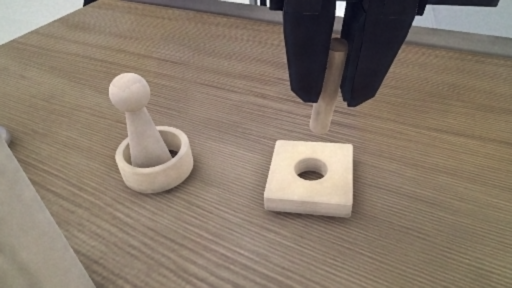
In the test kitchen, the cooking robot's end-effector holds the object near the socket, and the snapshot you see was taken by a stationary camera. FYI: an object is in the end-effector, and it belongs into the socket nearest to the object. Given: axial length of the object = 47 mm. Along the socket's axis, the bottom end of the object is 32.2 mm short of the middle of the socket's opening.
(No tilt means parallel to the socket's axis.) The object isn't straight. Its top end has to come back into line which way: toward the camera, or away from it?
away
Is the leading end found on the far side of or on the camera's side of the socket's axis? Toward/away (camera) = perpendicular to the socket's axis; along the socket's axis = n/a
Camera's side
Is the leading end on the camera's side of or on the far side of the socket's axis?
Camera's side
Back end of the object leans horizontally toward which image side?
Right
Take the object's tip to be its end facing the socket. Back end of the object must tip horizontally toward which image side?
Left
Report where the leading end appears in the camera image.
(319, 127)
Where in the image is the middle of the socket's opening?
(310, 168)
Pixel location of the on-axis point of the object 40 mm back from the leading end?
(334, 58)
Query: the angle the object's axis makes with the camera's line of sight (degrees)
42°
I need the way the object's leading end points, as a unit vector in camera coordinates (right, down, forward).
[-0.02, 0.62, 0.78]
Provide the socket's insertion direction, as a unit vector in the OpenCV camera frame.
[0.07, 0.77, 0.64]
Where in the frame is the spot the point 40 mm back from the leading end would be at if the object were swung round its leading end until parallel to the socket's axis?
(322, 46)
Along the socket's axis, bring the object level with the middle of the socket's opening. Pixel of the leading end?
(316, 177)
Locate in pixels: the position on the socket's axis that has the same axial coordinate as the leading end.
(312, 118)
